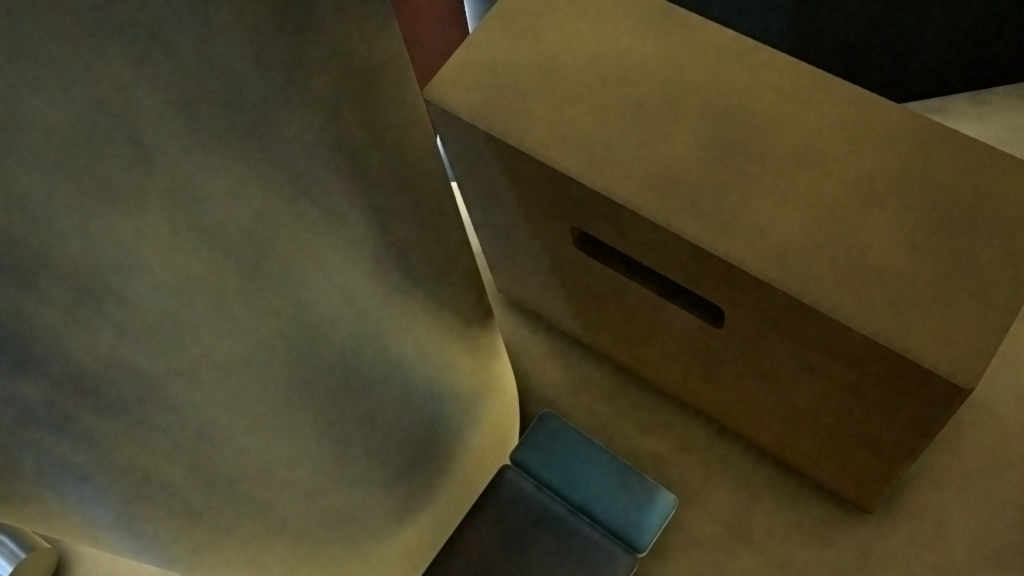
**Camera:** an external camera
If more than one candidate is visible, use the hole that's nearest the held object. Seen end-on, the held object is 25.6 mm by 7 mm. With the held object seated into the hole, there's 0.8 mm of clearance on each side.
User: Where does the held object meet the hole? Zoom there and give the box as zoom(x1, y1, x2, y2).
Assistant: zoom(480, 46, 1010, 576)
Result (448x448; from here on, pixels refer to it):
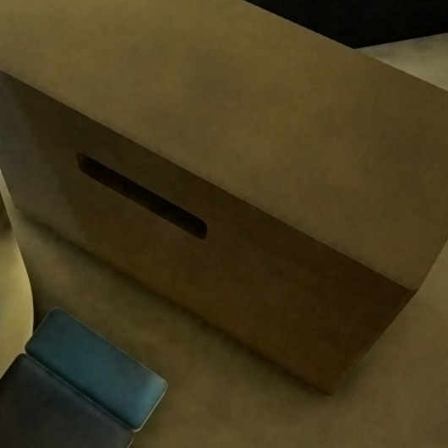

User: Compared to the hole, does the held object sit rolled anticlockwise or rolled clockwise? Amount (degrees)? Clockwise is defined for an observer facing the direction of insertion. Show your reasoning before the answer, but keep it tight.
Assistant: Across its leading end, its midline runs from [55, 306] to [169, 385]
Matched to the hole, that would run from [55, 308] to [169, 384]
So it's rolled about 6° clockwise
Answer: 6° clockwise

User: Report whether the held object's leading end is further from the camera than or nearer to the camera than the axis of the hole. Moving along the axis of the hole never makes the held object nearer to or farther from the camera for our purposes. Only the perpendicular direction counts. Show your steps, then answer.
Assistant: Leading end at [111, 345], hole at [139, 195]
Gap along the axis ≈ 22.5 mm
Pushed straight in, it lands at [175, 250]
Its miss has a component of 25.7 px further from the camera
Scale that way ≈ 1.78 px/mm
Offset = 25.7 / 1.78 = 14.4 mm
Answer: further
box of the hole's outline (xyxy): [74, 149, 207, 242]
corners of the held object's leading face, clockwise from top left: [54, 301], [171, 382], [167, 388], [55, 311]
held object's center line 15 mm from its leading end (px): [64, 411]
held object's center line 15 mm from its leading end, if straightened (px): [65, 412]
